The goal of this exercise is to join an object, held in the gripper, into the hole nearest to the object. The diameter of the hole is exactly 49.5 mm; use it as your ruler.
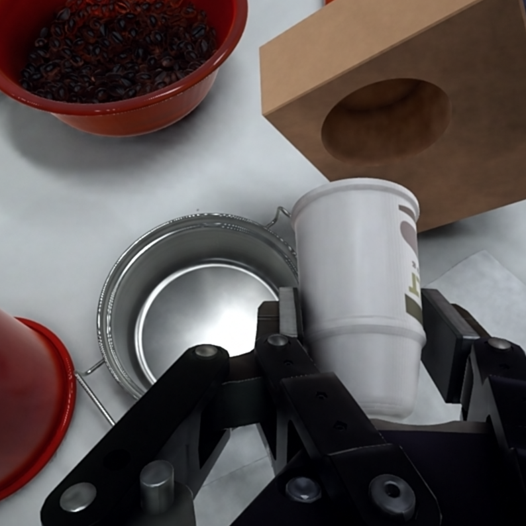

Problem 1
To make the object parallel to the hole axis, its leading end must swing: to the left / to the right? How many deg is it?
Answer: 3° left
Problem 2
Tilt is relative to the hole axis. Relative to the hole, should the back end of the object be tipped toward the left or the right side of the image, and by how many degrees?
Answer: Toward the right side, 3 degrees
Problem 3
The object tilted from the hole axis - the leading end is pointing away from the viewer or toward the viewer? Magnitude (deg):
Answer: 1° away
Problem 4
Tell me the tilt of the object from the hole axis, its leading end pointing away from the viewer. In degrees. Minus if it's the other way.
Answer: 1
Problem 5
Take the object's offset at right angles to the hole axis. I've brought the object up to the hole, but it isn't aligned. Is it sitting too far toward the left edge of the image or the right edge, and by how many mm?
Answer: The left edge, 16.6 mm
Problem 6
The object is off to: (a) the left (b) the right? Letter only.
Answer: a
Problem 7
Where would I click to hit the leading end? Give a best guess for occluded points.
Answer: (352, 214)
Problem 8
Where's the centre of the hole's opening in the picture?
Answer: (384, 127)
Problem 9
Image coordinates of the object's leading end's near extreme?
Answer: (344, 178)
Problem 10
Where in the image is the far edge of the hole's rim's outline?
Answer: (388, 164)
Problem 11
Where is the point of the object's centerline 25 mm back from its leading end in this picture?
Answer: (357, 276)
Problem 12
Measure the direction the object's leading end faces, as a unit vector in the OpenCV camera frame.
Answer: [0.04, -0.89, 0.46]
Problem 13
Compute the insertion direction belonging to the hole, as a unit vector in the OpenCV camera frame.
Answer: [-0.01, -0.89, 0.46]
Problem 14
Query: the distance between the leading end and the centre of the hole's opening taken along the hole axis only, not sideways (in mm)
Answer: 36.2
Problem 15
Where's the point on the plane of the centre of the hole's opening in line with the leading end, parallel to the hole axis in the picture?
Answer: (342, 138)
